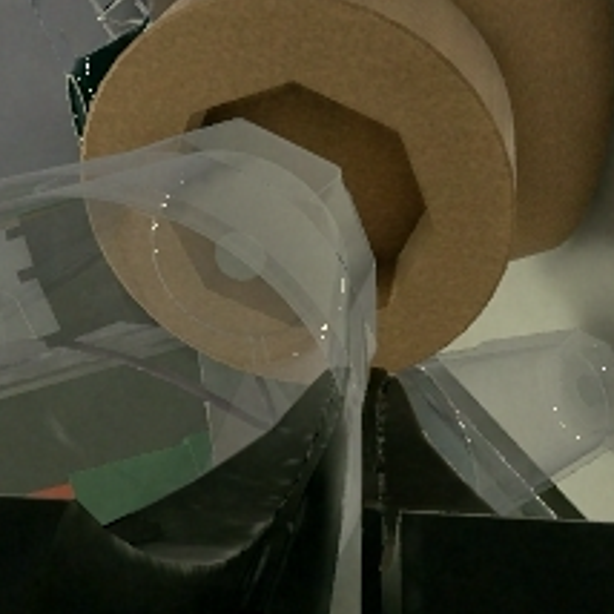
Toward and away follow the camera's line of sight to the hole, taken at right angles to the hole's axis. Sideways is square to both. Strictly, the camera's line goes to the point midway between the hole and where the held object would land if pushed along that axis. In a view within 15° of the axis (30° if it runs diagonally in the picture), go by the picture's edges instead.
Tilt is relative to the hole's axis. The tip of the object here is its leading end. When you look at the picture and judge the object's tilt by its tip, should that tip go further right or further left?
The tip should go further left.
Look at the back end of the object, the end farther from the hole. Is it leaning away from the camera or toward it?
Toward it
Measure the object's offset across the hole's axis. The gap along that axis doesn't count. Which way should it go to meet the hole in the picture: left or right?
Right
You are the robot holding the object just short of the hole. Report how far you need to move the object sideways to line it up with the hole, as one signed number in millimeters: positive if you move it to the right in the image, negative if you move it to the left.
+8.7 mm
